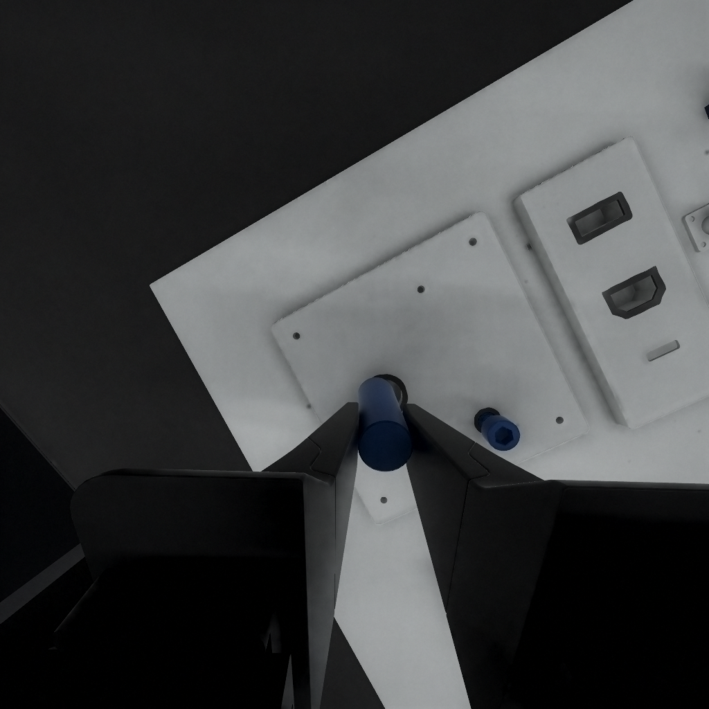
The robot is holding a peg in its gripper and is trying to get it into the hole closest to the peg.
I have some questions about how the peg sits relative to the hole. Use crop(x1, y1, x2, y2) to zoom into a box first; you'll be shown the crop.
crop(300, 350, 440, 490)
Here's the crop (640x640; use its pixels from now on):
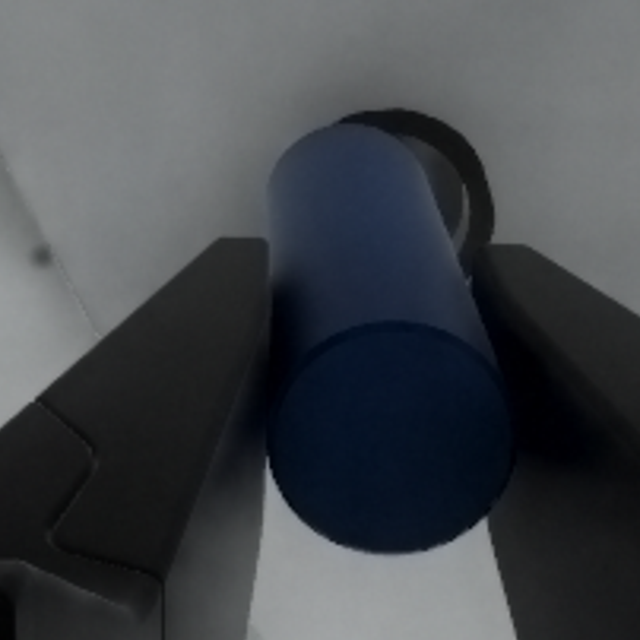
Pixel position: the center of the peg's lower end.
[347, 201]
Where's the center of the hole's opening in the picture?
[386, 214]
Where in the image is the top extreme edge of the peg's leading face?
[348, 121]
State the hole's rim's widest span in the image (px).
167 px
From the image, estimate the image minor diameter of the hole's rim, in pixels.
162 px
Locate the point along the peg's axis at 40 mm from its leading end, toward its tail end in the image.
[380, 373]
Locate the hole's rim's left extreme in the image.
[302, 213]
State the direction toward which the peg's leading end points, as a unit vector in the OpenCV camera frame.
[0.01, -0.18, 0.98]
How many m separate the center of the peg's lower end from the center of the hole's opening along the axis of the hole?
Can't tell exactly when looking along the axis: about 0.000 to 0.010 m. A side view would help.
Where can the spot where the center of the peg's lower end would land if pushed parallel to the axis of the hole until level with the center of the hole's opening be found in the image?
[347, 187]
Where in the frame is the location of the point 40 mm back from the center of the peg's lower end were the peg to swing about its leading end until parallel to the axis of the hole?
[347, 330]
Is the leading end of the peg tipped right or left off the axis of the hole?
Left
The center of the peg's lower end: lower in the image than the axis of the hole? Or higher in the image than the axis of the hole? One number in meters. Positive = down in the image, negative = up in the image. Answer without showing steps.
-0.003
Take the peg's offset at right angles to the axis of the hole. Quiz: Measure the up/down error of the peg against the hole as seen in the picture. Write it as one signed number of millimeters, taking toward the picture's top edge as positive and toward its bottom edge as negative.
+3 mm
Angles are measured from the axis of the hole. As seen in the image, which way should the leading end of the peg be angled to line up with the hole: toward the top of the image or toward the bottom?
bottom
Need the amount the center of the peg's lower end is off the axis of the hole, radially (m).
0.005 m
